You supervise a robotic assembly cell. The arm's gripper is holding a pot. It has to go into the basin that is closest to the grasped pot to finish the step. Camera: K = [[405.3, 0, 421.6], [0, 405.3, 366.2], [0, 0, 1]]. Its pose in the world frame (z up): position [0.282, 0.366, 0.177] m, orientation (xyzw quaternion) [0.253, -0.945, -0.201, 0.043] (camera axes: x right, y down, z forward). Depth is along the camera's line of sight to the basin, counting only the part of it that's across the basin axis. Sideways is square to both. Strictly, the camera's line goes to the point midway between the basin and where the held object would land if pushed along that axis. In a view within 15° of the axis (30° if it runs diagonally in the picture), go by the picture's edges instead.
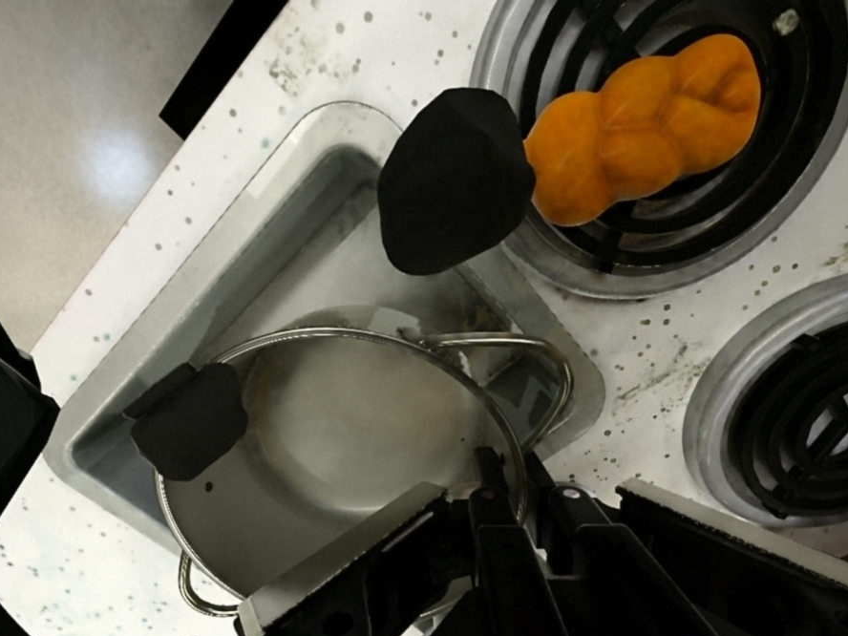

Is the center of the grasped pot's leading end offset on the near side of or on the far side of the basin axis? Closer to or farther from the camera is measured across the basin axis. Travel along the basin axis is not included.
Near side

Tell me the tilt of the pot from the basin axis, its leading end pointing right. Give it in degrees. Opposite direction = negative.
0

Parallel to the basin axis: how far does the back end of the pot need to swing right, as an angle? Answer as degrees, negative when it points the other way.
0

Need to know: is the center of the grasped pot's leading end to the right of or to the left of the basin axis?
Right

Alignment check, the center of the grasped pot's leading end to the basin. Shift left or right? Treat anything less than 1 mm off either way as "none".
Left

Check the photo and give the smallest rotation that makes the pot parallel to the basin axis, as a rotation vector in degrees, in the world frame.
[-1, 0, 0]

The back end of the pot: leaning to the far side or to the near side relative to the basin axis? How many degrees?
Near side, 1°

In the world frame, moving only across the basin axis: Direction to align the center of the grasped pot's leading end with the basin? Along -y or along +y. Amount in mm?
+y, 24.3 mm

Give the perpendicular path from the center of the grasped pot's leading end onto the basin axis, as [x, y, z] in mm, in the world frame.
[20.2, 24.3, 0.0]

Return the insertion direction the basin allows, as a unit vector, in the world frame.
[0.00, 0.00, -1.00]
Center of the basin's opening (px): [310, 433]
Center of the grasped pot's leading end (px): [366, 418]
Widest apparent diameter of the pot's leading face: 213 px
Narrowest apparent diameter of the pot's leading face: 185 px
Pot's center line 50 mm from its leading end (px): [348, 484]
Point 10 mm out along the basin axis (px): [304, 444]
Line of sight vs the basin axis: 37°
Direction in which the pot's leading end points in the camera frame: [0.01, -0.38, 0.92]
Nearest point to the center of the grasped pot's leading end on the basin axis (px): [308, 436]
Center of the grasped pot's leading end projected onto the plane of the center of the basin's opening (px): [367, 415]
